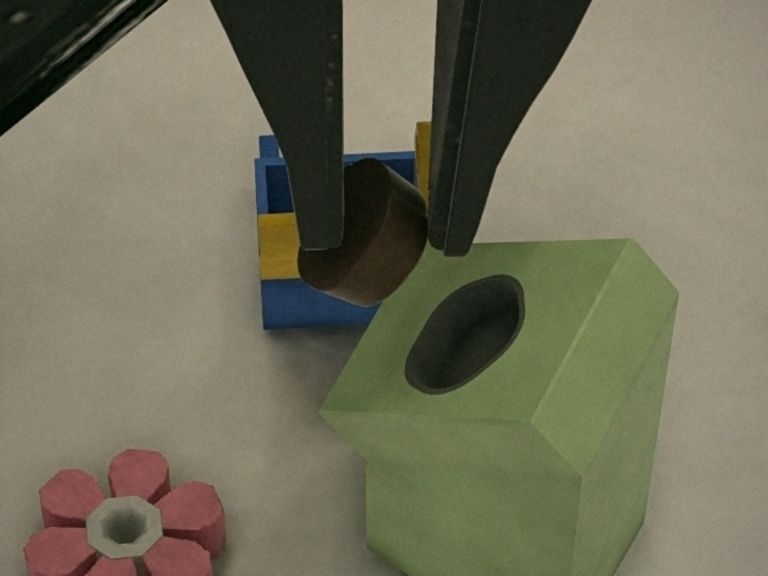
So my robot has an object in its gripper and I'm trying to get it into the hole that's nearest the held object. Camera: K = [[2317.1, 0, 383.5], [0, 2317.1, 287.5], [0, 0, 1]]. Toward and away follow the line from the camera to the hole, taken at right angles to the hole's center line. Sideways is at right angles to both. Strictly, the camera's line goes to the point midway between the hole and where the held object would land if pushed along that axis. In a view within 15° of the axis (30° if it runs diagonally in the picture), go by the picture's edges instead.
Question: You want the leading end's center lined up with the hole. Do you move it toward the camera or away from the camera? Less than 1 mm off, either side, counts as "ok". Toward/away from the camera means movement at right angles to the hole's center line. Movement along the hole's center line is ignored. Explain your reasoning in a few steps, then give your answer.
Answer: Leading end at (402, 255), hole at (465, 333)
Gap along the axis ≈ 26.7 mm
Pushed straight in, it lands at (477, 336)
Its miss has a component of 10.6 px toward the camera
Scale that way ≈ 2.65 px/mm
Offset = 10.6 / 2.65 = 4.0 mm
Answer: Away

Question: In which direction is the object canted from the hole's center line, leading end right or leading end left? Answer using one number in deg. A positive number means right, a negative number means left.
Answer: 15

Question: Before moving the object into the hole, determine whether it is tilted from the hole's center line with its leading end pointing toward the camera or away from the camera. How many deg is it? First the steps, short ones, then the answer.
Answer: Leading end at (402, 255)
10 mm back along its center line: (365, 235)
If it were straight, that would be at (372, 224)
The difference has a component of 1.2 px toward the camera
At about 2.49 px/mm, that's 1.2 / 2.49 = 0.5 mm
Its back end leans asin(0.5 / 10) = 3° that way, so its leading end points away from the camera
Answer: Away, 3°
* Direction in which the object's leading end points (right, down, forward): [0.75, 0.40, 0.53]
